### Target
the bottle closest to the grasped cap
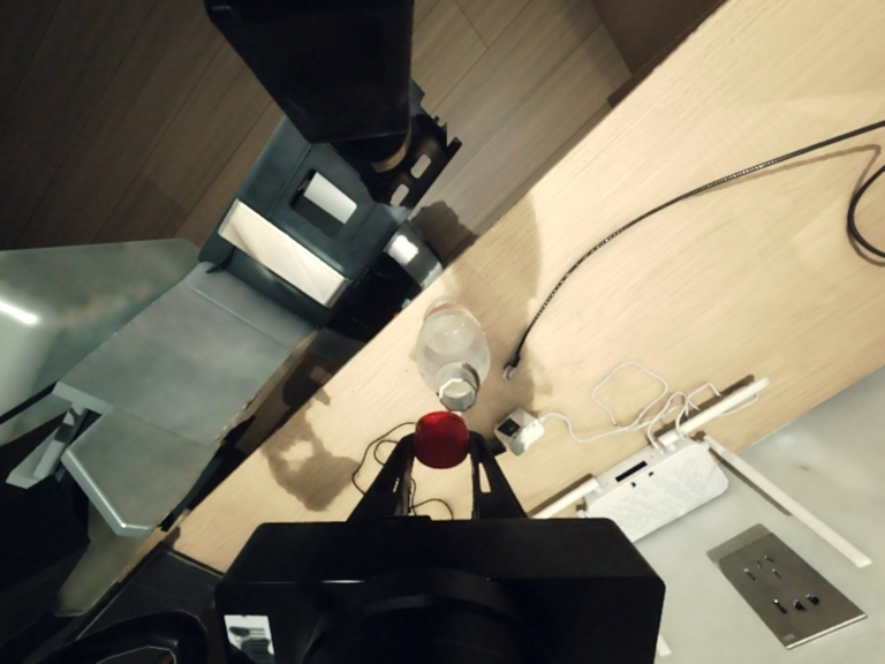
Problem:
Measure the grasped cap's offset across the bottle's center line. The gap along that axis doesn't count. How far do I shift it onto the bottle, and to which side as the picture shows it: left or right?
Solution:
12 mm to the right

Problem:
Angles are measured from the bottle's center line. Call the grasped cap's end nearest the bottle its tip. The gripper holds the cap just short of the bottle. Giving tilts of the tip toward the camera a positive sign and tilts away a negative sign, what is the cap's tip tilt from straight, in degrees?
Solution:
+13°

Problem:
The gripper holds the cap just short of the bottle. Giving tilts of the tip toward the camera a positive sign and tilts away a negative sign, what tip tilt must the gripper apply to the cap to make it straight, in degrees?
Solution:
-13°

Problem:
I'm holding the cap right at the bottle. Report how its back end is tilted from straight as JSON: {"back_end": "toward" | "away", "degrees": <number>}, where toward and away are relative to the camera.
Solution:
{"back_end": "away", "degrees": 13}

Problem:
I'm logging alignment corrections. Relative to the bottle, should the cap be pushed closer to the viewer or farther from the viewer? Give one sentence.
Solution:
It should be pushed closer to the viewer.

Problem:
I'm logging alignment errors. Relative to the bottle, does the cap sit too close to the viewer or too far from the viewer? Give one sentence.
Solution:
It sits too far from the viewer.
